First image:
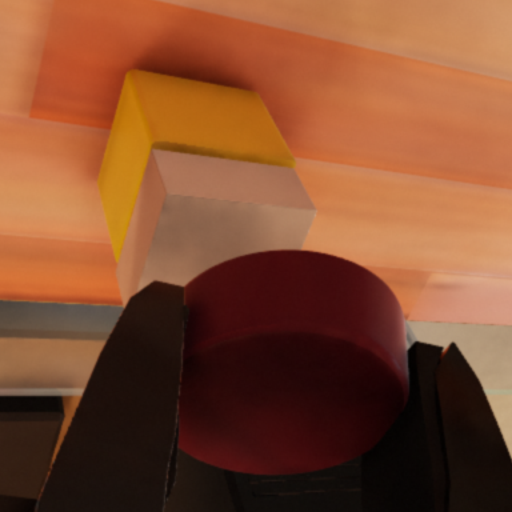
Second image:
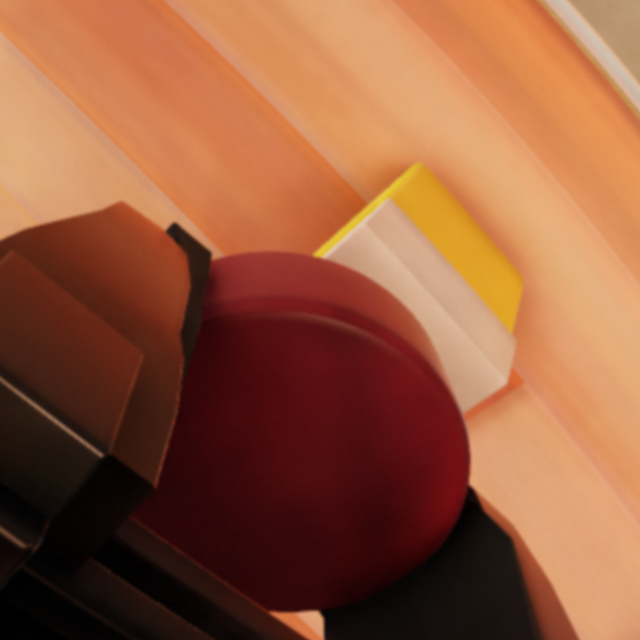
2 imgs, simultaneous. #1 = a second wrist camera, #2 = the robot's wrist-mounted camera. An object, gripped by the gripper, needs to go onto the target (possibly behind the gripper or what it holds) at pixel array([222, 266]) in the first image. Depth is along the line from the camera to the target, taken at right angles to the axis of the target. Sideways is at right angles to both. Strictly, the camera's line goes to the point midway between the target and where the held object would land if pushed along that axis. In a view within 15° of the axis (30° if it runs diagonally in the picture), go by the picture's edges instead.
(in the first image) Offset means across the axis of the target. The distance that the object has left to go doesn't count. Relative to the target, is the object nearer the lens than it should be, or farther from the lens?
Farther
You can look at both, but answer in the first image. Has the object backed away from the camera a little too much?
Yes
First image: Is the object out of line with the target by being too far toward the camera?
No
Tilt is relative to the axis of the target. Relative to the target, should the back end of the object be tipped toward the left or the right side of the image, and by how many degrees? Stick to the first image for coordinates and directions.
Toward the right side, 17 degrees
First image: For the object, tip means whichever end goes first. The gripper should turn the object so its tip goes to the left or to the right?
So the tip goes to the left.
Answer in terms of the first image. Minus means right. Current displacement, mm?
-6.1 mm
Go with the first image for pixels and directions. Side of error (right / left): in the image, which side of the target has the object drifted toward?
Right
